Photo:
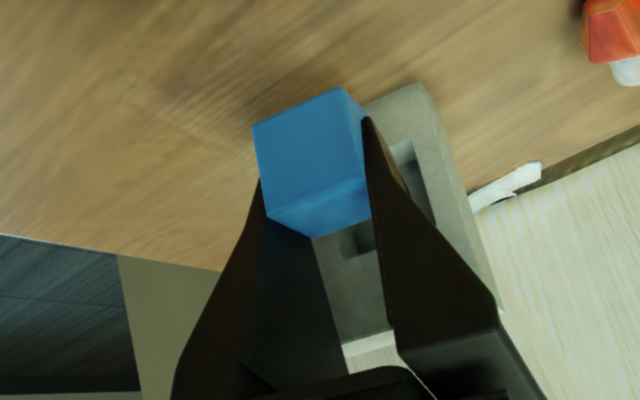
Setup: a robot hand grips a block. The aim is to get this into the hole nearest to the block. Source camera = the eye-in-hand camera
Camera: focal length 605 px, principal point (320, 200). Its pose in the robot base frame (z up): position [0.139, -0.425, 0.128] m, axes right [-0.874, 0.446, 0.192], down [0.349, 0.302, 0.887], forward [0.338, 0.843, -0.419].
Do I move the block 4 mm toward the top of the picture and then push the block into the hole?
Yes. It's already straight, so go ahead.

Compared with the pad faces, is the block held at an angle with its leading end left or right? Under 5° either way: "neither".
neither

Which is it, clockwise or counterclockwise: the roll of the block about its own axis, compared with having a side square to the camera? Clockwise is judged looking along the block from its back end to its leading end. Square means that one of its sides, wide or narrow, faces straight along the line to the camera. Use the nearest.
clockwise

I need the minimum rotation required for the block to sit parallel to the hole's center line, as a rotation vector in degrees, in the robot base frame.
[1, 0, 0]

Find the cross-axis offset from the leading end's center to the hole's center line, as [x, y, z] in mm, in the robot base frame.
[-0.3, 0.0, -3.5]

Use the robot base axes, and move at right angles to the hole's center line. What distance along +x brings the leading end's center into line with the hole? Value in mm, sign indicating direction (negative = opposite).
0

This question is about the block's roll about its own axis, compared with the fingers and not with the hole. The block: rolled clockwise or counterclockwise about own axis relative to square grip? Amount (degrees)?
1.0° counterclockwise
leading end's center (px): (345, 181)
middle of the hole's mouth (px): (377, 199)
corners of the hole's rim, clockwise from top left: (323, 173), (410, 137), (437, 228), (342, 261)
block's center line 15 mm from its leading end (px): (324, 165)
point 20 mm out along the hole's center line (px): (355, 180)
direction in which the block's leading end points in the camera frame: [0.44, 0.28, 0.85]

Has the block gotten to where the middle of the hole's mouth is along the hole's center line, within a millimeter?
no
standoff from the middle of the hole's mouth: 29 mm
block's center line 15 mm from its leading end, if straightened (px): (324, 164)
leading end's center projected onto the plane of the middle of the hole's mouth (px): (378, 208)
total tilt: 1.4°
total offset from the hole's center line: 4 mm
